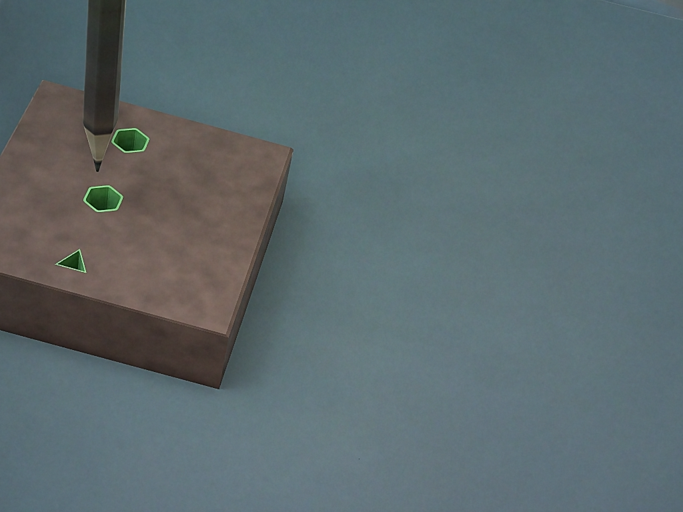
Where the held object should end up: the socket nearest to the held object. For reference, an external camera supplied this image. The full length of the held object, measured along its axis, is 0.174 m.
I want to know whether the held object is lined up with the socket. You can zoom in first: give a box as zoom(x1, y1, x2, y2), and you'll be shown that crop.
zoom(10, 50, 200, 240)
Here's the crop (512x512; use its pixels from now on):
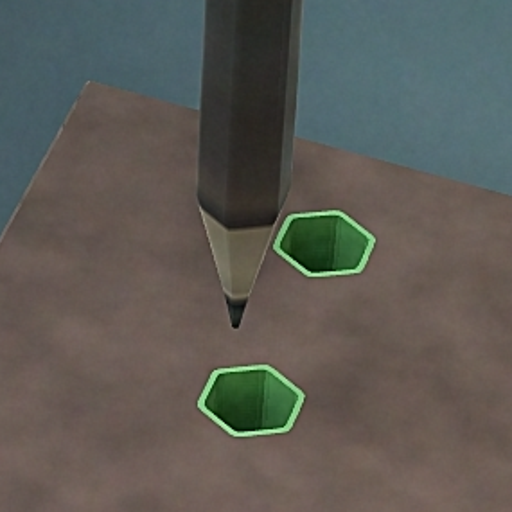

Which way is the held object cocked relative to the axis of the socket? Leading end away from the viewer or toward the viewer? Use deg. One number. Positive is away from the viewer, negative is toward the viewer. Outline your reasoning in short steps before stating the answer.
If it were straight, the held object would be seen about 45° from end-on
It's seen about 45° from end-on
Its rear end leans 45 - 45 = 0°
So: 0

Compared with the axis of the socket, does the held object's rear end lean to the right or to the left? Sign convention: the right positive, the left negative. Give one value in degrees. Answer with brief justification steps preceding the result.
Leading end at (235, 325)
20 mm back along its center line: (246, 141)
If it were straight, that would be at (248, 141)
The difference has a component of 2.0 px to the left
At about 13.33 px/mm, that's 2.0 / 13.33 = 0.2 mm
Its rear end leans asin(0.2 / 20) = 1° that way, so its leading end points to the right
So: -1

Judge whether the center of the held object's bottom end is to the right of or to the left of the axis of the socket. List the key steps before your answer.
Leading end at (235, 325), socket at (251, 400)
Gap along the axis ≈ 7.8 mm
Pushed straight in, it lands at (231, 393)
Its miss has a component of 20.7 px to the left
Scale that way ≈ 12.47 px/mm
Offset = 20.7 / 12.47 = 1.7 mm
So: left

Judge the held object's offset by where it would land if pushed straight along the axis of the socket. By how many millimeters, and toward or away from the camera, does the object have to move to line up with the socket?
0.6 mm toward the camera.

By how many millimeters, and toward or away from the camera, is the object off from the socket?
0.6 mm away from the camera.
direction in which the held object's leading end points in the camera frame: [-0.16, 0.66, 0.73]
